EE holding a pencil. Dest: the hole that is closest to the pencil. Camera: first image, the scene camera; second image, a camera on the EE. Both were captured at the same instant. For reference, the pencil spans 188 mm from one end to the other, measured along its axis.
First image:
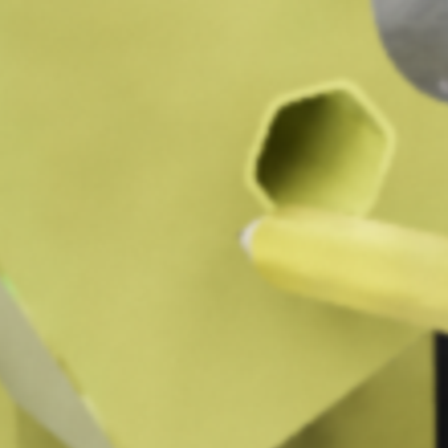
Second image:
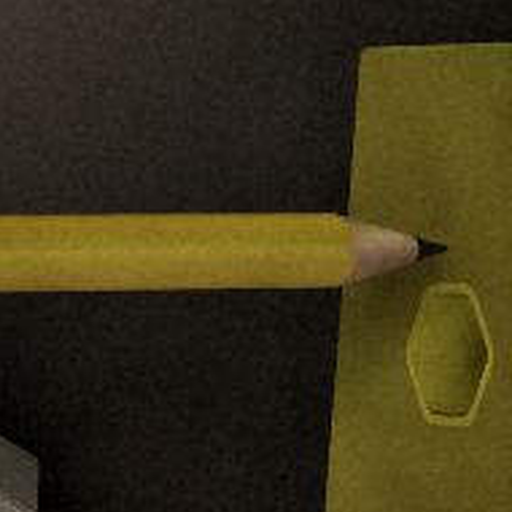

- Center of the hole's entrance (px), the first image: x=320, y=157
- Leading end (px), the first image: x=240, y=235
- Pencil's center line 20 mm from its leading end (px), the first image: x=320, y=254
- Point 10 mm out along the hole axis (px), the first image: x=365, y=186
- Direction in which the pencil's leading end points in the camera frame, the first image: [-0.38, -0.12, 0.92]
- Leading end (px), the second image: x=445, y=248
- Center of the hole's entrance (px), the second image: x=448, y=354
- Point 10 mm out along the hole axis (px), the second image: x=341, y=346
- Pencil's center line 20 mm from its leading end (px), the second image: x=253, y=250
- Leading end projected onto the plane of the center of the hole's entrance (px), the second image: x=448, y=248
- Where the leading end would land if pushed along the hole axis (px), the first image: x=239, y=234

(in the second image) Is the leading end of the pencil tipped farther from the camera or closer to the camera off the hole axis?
Farther

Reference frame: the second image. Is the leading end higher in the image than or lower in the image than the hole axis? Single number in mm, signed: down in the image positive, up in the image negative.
-9.6

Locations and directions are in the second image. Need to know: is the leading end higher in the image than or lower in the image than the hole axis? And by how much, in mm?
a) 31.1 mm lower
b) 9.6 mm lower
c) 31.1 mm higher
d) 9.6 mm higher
d

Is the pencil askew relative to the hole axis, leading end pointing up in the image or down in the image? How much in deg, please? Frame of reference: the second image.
5° up
